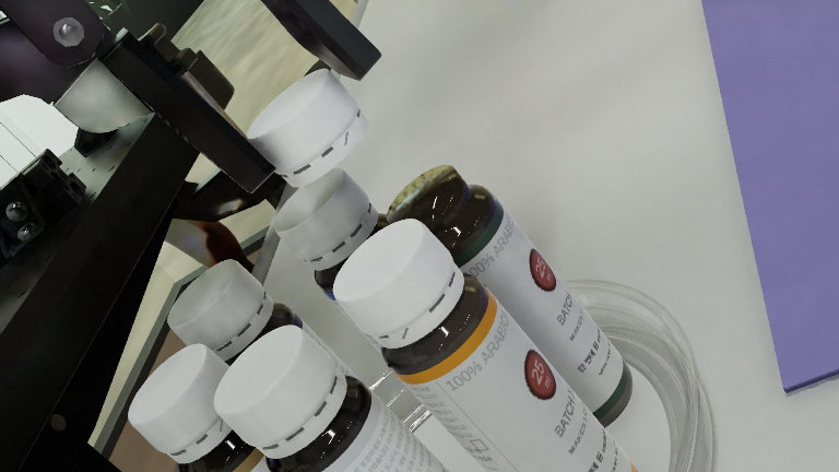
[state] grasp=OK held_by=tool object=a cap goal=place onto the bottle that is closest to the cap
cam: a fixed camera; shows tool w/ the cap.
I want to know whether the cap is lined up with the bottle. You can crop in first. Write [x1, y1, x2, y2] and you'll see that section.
[230, 100, 500, 370]
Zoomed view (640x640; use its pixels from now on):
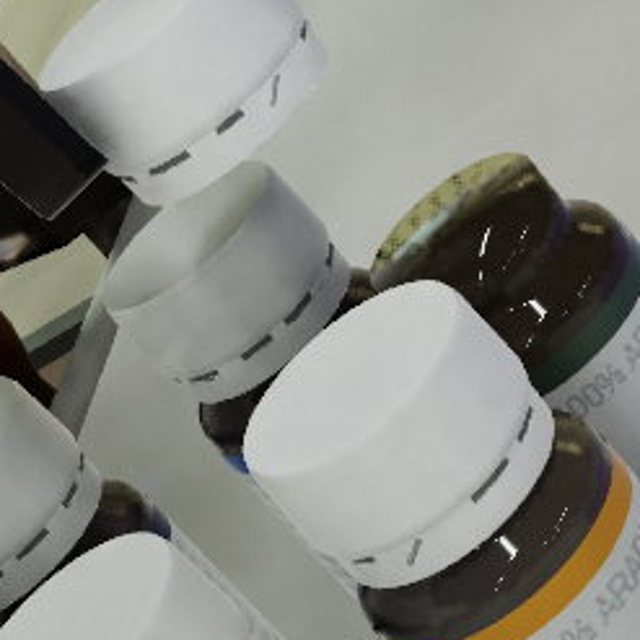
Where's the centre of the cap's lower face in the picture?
(234, 124)
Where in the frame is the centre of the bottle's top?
(450, 222)
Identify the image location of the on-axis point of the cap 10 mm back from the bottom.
(159, 36)
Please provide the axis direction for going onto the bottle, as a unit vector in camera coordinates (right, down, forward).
[0.59, 0.70, 0.40]
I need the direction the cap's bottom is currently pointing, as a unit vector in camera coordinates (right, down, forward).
[0.60, 0.71, 0.38]
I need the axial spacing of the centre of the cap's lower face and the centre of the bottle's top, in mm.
20.7
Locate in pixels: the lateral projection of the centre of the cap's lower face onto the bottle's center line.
(308, 51)
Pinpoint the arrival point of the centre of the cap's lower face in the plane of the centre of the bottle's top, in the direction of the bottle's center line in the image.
(381, 293)
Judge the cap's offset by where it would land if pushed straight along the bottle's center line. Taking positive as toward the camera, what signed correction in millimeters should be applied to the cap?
-2.4 mm
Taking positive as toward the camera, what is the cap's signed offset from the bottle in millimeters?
+2.4 mm
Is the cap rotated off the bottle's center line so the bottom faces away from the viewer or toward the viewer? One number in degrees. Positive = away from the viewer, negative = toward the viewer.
-1.2
